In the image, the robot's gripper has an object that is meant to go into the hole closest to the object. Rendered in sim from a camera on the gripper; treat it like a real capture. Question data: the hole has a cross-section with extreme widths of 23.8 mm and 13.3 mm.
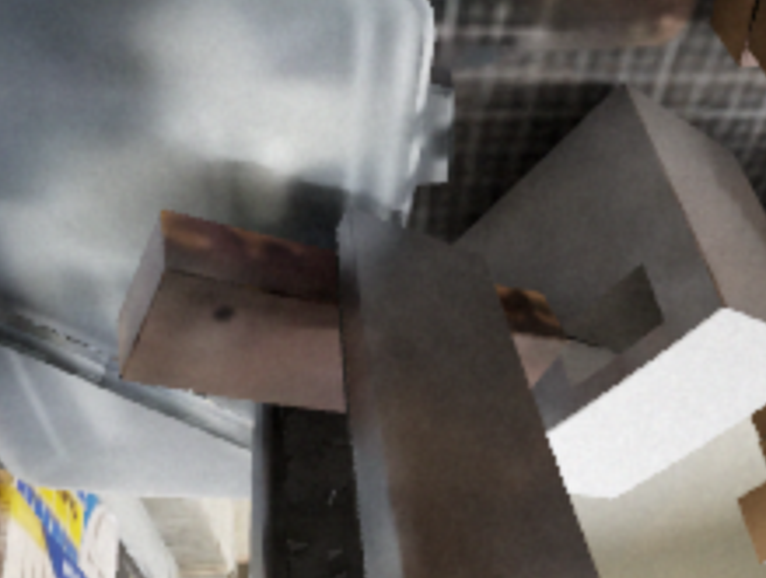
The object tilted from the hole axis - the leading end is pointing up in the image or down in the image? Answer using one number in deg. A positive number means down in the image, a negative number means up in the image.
-7.7
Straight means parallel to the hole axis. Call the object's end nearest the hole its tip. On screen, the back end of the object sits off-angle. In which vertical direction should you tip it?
Up
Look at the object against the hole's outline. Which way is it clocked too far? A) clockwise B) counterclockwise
B
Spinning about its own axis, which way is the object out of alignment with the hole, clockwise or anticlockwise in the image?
It's out anticlockwise.
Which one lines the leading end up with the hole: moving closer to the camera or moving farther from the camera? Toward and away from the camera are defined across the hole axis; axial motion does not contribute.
closer
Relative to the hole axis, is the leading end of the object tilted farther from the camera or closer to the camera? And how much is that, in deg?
farther, 1.3°
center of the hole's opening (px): [606, 327]
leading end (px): [521, 360]
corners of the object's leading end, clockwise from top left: [542, 291], [571, 341], [500, 426], [476, 376]
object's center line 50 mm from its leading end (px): [251, 319]
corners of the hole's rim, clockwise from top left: [554, 332], [642, 262], [664, 321], [570, 390]
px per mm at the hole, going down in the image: 5.4
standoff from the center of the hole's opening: 14 mm
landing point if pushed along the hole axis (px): [575, 376]
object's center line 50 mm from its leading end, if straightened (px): [262, 273]
